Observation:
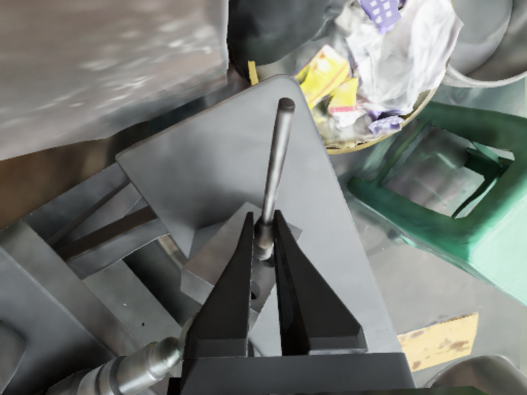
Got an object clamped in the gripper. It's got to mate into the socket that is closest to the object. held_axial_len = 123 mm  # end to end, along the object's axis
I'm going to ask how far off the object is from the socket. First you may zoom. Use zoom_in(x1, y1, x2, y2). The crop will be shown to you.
zoom_in(200, 190, 310, 300)
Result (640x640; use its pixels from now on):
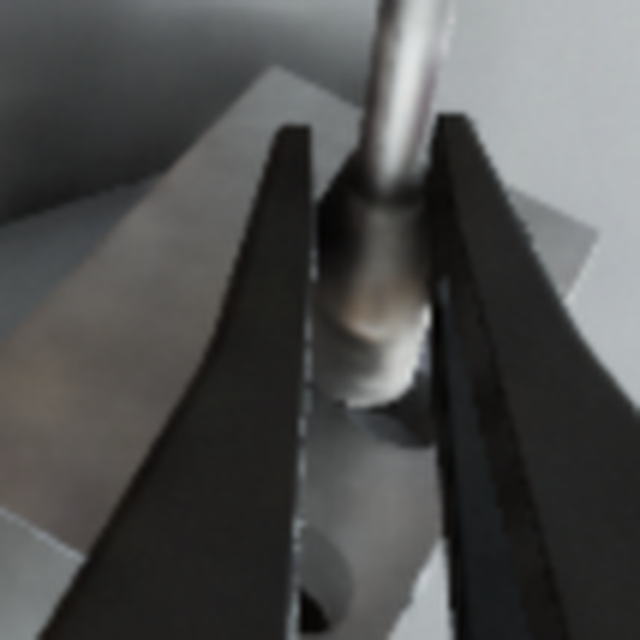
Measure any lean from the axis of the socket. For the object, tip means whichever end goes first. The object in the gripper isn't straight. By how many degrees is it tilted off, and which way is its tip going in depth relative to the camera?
21°, tip away from the camera
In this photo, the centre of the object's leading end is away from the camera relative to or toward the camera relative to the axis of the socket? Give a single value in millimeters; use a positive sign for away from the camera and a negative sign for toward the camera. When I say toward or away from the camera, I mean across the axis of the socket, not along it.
+1
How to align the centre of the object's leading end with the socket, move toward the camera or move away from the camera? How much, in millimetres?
toward, 1 mm
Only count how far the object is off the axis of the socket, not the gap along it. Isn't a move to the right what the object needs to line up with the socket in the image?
Yes
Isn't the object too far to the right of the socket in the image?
No
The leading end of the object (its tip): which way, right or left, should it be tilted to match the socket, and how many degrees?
Left, 3°
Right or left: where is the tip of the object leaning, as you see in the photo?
right
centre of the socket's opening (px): (394, 399)
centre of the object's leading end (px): (353, 354)
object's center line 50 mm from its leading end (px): (390, 161)
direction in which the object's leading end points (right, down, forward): [-0.08, 0.53, 0.84]
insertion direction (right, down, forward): [-0.23, 0.76, 0.60]
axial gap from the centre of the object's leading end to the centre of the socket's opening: 4 mm
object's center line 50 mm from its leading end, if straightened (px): (466, 34)
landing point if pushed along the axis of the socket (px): (346, 373)
